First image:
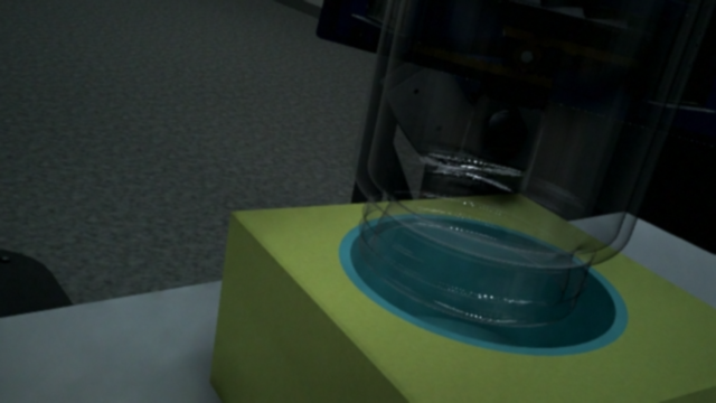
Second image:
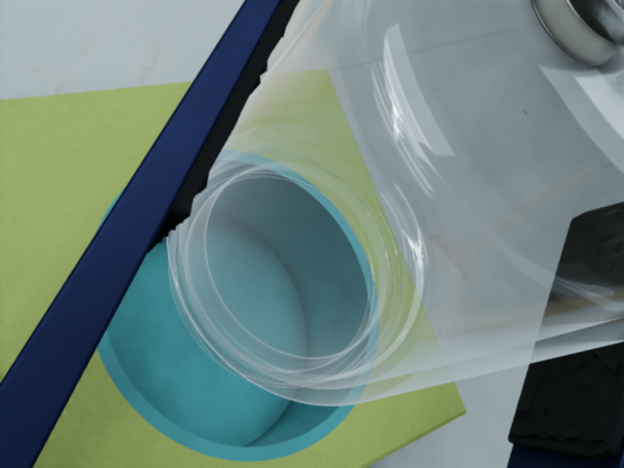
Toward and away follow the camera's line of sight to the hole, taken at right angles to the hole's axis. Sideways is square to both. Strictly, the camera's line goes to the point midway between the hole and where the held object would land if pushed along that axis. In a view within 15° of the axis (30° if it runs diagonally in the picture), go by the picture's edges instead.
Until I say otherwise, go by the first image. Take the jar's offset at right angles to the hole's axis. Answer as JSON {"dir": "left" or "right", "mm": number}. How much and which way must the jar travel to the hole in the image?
{"dir": "right", "mm": 4.5}

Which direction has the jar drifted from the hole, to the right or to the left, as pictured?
It has drifted to the left.

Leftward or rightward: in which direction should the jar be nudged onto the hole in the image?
Rightward

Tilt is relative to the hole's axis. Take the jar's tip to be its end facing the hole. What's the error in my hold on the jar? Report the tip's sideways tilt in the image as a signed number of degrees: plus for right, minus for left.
-2.2°

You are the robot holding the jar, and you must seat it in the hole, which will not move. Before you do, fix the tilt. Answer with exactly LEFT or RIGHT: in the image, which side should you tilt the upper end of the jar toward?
LEFT

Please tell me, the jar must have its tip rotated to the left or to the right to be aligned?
To the right.

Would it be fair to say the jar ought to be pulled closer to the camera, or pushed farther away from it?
pushed

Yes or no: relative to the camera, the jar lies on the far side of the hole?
No

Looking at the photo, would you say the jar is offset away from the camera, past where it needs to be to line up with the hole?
No

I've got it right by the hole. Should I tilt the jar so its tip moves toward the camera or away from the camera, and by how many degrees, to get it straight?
Tip away from the camera, 1.7°
